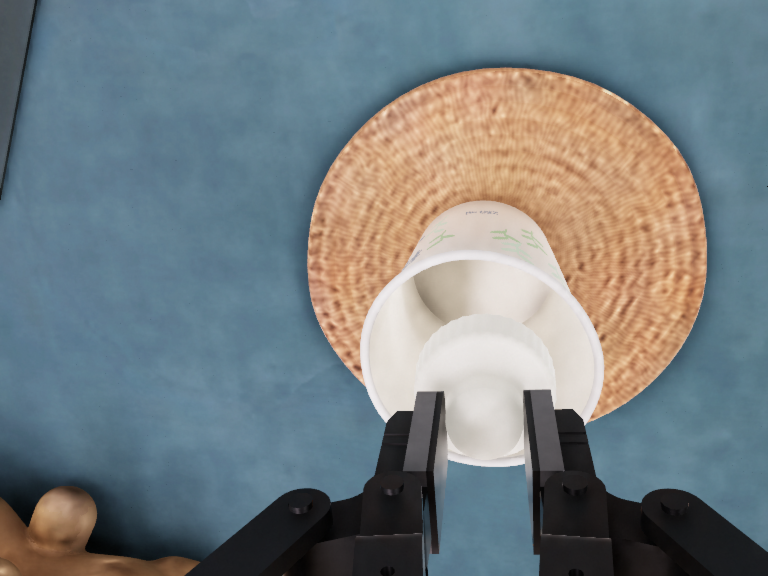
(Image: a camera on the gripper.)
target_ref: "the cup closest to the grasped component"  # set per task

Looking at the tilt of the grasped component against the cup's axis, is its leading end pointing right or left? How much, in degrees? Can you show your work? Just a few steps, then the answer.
Leading end at [484, 377]
30 mm back along its center line: [484, 430]
If it were straight, that would be at [482, 436]
The difference has a component of 1.6 px right
At about 4.08 px/mm, that's 1.6 / 4.08 = 0.4 mm
Its back end leans asin(0.4 / 30) = 1° that way, so its leading end points left
=> Left, 1 deg
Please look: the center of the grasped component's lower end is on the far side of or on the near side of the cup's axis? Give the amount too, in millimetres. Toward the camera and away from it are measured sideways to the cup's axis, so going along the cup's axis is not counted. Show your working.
Leading end at [484, 377], cup at [481, 366]
Gap along the axis ≈ 14.2 mm
Pushed straight in, it lands at [485, 353]
Its miss has a component of 13.5 px to the near side
Scale that way ≈ 2.97 px/mm
Offset = 13.5 / 2.97 = 4.5 mm
=> Near side, 4.5 mm
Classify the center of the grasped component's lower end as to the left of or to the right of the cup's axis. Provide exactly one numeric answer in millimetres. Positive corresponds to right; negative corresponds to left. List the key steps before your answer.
Leading end at [484, 377], cup at [481, 366]
Gap along the axis ≈ 14.2 mm
Pushed straight in, it lands at [485, 353]
Its miss has a component of 3.5 px right
Scale that way ≈ 3.39 px/mm
Offset = 3.5 / 3.39 = 1.0 mm
=> 1.0
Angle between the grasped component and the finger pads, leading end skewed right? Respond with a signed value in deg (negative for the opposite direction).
0
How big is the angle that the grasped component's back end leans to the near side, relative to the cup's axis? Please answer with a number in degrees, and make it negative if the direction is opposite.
3
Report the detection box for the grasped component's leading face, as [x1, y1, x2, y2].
[416, 313, 554, 437]
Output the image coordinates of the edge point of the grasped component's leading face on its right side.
[554, 380]
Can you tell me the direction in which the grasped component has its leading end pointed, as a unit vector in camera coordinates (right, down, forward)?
[0.12, -0.34, 0.93]
